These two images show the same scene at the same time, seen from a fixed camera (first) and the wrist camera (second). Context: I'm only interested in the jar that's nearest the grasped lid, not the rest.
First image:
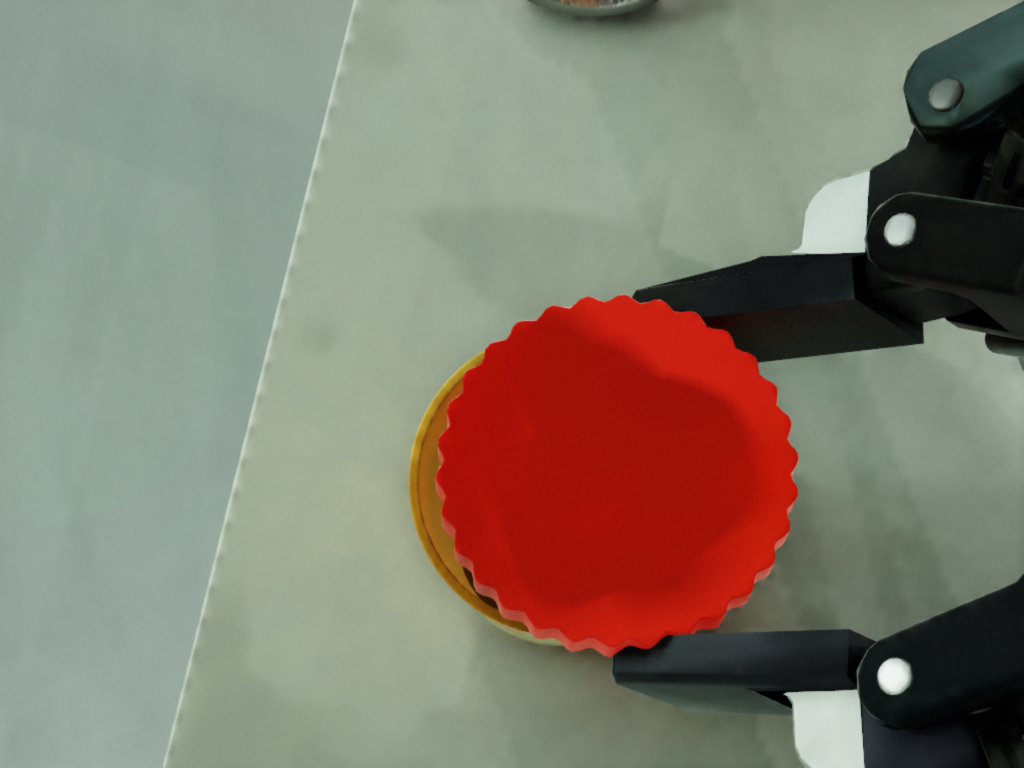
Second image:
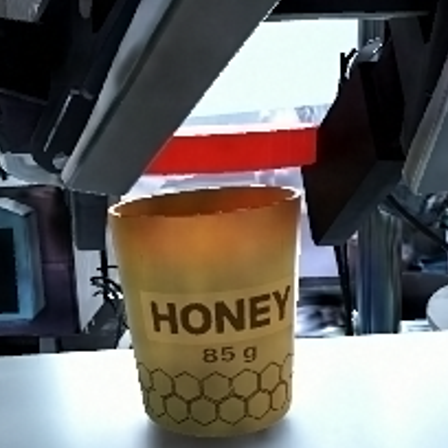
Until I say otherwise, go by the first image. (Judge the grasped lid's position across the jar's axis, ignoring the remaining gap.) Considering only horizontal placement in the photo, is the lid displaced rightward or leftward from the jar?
It's displaced rightward.
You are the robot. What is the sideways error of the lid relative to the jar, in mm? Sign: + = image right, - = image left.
+6.9 mm
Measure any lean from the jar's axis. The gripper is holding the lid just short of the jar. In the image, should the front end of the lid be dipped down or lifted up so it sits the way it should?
up
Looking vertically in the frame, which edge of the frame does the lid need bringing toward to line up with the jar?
The top edge
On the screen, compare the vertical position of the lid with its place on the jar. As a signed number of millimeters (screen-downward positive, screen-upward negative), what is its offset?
+1.6 mm
